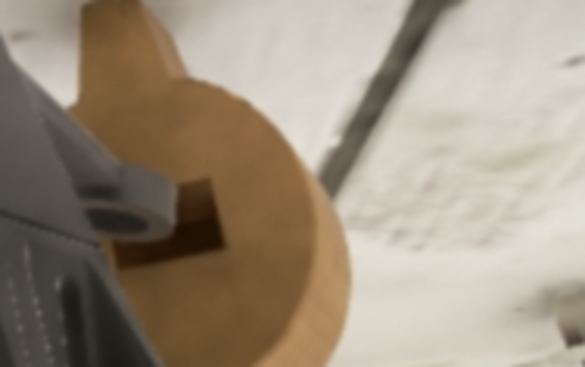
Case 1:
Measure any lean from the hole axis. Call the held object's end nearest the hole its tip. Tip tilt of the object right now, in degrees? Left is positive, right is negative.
-2°

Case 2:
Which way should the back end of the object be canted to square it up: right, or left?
It should be canted right.

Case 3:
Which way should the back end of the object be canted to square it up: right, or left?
It should be canted right.

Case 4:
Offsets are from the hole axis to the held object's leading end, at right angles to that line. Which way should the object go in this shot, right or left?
It should go left.

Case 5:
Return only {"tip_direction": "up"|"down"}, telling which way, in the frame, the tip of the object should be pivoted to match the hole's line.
{"tip_direction": "up"}

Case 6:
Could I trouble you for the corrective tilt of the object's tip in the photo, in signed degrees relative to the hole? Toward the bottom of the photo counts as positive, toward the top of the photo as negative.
-2°

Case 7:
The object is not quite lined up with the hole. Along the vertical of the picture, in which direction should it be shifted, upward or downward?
Upward

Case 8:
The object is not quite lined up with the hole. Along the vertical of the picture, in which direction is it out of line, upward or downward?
Downward

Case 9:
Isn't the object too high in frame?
No

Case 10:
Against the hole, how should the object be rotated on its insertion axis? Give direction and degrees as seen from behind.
Anticlockwise 13°
